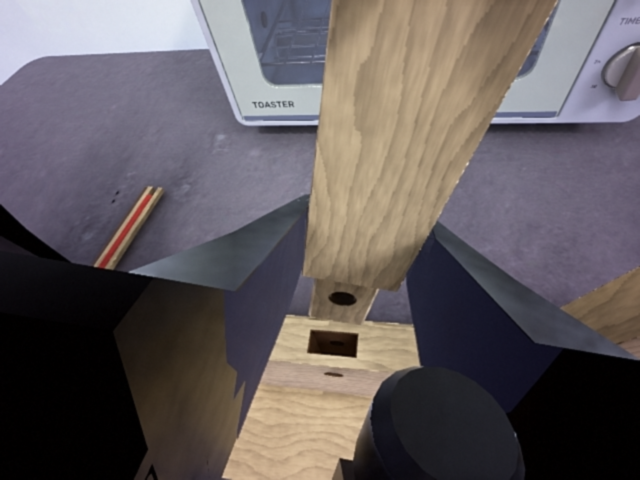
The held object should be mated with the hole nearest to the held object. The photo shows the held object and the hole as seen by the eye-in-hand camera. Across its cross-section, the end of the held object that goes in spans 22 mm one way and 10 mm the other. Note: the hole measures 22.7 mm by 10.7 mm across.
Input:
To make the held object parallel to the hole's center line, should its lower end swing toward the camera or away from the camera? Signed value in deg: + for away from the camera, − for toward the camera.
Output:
+1

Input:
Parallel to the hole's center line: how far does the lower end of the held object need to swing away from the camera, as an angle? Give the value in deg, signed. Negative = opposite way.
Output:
+1

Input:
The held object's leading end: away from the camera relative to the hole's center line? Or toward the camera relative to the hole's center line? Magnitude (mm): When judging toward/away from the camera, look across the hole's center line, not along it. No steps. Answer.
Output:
Away, 0.8 mm

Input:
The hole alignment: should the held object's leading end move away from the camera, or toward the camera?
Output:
Toward

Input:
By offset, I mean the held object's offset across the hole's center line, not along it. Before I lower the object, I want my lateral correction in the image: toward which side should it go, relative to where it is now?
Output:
The left.

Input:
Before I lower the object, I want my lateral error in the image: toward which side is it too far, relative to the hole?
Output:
The right.

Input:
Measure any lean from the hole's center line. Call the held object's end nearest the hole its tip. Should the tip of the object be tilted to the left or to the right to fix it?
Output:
The tip should be tilted to the right.

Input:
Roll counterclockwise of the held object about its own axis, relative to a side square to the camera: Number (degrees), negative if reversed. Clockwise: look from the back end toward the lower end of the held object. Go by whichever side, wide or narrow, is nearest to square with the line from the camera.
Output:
+9
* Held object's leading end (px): (336, 310)
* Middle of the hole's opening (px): (332, 343)
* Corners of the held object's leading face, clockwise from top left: (311, 295), (364, 304), (362, 326), (307, 317)
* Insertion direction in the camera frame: [0.13, 0.55, 0.82]
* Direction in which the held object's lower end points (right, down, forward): [-0.10, 0.61, 0.79]
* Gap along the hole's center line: 34.7 mm
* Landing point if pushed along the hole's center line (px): (343, 338)
